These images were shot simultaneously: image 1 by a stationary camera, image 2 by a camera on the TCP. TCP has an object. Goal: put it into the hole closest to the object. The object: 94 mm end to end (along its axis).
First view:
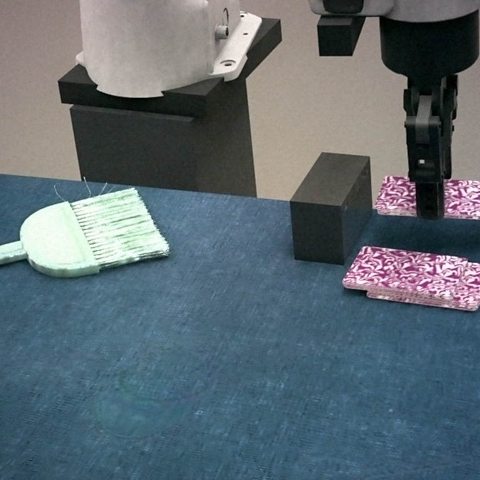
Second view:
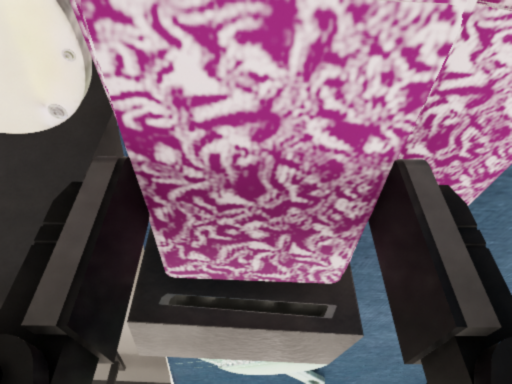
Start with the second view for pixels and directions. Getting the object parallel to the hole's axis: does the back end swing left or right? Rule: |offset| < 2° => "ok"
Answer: right

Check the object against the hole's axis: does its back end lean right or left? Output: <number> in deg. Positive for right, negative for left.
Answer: -8

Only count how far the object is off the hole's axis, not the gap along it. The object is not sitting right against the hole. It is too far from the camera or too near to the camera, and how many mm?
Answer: Too far from the camera, by 2.3 mm.

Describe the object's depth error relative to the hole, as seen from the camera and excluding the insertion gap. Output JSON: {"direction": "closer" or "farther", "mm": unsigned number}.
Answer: {"direction": "farther", "mm": 2.3}

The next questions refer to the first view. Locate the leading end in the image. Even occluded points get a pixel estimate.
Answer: (378, 193)

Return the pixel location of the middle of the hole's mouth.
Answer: (356, 189)

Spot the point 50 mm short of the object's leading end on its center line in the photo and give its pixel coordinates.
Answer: (439, 197)

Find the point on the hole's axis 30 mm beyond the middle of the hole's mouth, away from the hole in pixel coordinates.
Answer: (391, 192)

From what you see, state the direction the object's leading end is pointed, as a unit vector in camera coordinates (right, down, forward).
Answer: [-0.98, -0.06, 0.21]

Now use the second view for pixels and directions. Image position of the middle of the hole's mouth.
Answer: (251, 306)

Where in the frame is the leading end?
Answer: (257, 277)

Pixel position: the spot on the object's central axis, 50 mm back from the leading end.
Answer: (261, 173)

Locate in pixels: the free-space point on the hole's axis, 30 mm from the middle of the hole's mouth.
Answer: (265, 269)

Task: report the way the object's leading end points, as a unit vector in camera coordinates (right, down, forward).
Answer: [-0.01, 0.67, 0.75]

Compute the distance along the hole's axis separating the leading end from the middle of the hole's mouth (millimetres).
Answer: 18.8 mm

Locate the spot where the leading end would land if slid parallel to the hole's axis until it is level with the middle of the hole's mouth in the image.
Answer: (250, 299)

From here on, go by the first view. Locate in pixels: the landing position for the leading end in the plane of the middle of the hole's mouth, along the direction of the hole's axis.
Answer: (356, 191)

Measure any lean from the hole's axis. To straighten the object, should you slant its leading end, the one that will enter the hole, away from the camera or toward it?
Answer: away

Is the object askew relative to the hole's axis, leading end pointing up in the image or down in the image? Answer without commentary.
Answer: down

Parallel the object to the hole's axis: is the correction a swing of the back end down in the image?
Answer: yes
